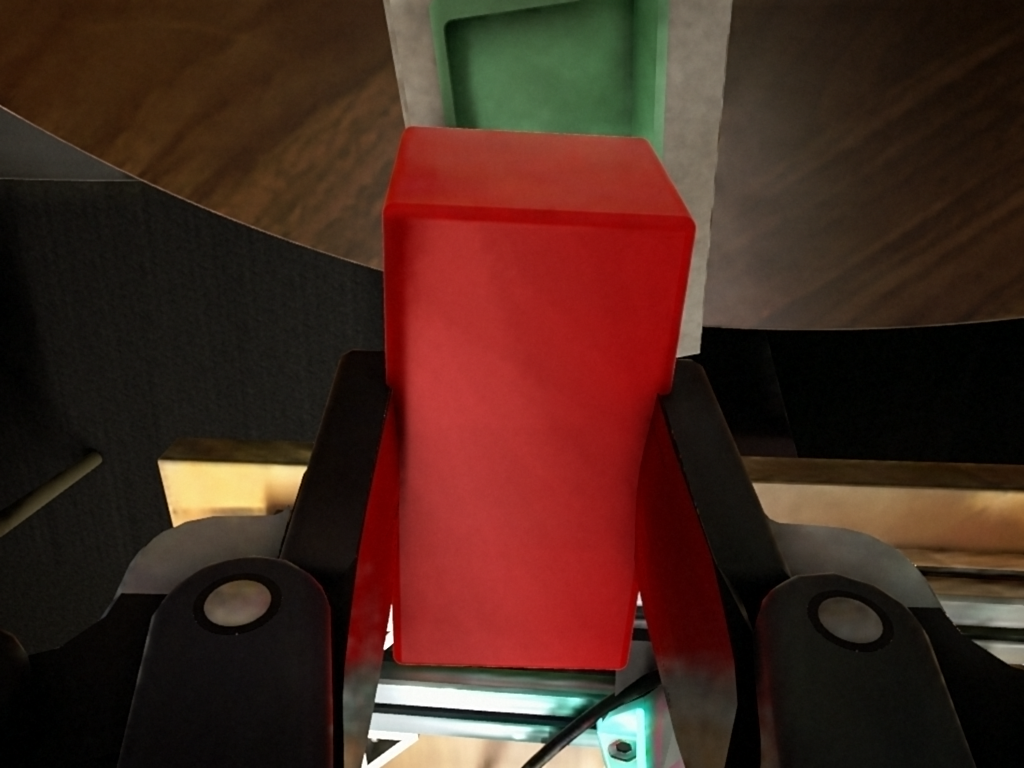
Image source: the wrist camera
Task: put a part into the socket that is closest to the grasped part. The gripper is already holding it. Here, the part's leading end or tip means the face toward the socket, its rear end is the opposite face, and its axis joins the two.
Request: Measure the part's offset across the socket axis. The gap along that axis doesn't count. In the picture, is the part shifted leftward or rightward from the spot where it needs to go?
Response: It's shifted leftward.

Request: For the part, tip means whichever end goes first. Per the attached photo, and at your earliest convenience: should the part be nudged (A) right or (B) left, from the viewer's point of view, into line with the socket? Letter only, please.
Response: A

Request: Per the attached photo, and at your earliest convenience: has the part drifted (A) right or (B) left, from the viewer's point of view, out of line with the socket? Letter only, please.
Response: B

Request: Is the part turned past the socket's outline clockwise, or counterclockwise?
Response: clockwise

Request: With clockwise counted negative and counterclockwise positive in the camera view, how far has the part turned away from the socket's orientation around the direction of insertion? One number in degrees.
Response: -9°

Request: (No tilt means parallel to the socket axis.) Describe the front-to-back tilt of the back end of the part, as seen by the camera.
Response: Leaning toward the camera

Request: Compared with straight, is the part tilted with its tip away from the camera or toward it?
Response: It's tilted with its tip away from the camera.

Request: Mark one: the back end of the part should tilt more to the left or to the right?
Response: right

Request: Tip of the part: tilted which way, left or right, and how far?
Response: 5° to the right

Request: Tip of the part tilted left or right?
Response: Right
